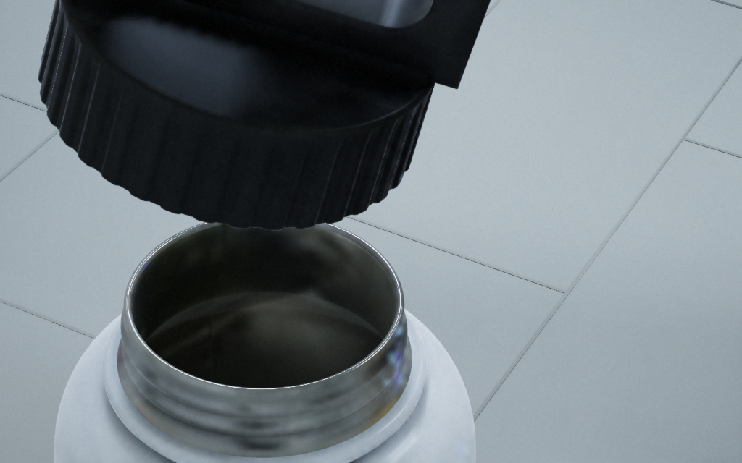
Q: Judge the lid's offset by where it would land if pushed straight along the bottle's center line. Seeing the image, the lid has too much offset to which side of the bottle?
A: The left

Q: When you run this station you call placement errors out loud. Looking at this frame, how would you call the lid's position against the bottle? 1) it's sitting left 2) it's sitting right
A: 1

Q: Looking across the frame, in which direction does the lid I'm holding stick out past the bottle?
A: To the left.

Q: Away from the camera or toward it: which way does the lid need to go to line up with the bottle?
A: away

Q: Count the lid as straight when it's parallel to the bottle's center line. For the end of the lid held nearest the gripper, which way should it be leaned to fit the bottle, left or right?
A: left

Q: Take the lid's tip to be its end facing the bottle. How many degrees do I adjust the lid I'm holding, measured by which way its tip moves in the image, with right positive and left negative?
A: 13°

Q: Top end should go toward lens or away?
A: away

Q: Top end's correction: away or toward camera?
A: away
